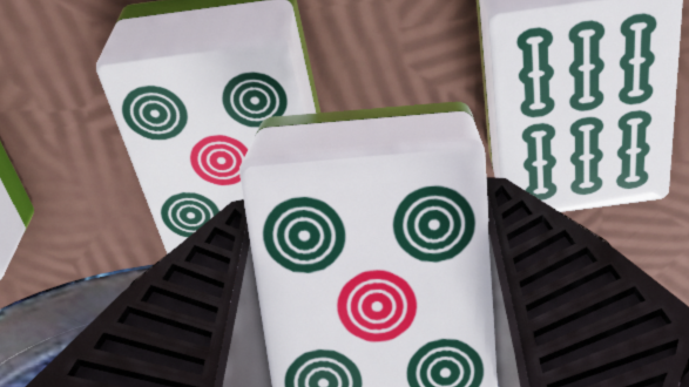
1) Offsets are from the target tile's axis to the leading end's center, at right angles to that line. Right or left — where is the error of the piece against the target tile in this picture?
Right
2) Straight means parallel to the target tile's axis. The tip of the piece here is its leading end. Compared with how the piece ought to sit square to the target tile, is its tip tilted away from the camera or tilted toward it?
Away from the camera
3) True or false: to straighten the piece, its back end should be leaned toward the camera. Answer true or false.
false
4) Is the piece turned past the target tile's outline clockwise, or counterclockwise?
clockwise
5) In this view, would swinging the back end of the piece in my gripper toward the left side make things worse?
Yes
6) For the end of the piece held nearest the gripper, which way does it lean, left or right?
left
